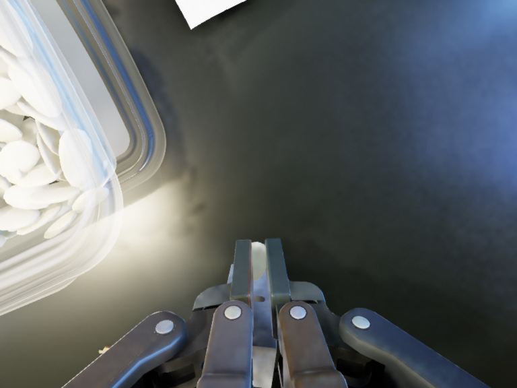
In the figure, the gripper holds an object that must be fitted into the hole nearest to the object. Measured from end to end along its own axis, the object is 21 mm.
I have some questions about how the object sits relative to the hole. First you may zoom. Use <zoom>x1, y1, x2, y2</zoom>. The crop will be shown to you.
<zoom>220, 240, 320, 340</zoom>
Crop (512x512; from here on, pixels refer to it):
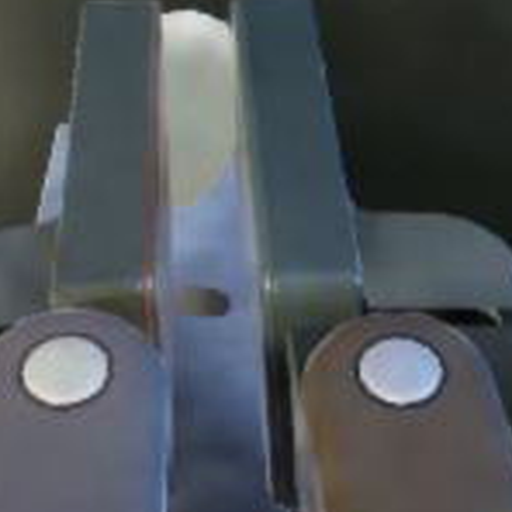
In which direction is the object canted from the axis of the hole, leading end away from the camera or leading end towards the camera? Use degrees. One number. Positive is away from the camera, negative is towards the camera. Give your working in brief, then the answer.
Leading end at (167, 208)
20 mm back along its center line: (190, 19)
If it were straight, that would be at (190, 9)
The difference has a component of 9.2 px towards the camera
At about 4.89 px/mm, that's 9.2 / 4.89 = 1.9 mm
Its tail end leans asin(1.9 / 20) = 5° that way, so its leading end points away from the camera
=> 5
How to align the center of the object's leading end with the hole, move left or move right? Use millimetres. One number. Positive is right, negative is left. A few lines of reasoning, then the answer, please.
Leading end at (167, 208), hole at (156, 297)
Gap along the axis ≈ 8.9 mm
Pushed straight in, it lands at (158, 292)
Its miss has a component of 0.9 px right
Scale that way ≈ 10.79 px/mm
Offset = 0.9 / 10.79 = 0.1 mm
=> -0.1
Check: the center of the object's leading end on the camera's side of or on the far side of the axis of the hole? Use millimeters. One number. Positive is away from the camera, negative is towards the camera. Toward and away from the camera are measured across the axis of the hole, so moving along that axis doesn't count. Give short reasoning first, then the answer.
Leading end at (167, 208), hole at (156, 297)
Gap along the axis ≈ 8.9 mm
Pushed straight in, it lands at (158, 292)
Its miss has a component of 5.4 px away from the camera
Scale that way ≈ 6.57 px/mm
Offset = 5.4 / 6.57 = 0.8 mm
=> 0.8
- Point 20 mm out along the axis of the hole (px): (178, 104)
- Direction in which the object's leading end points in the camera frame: [-0.10, 0.93, 0.36]
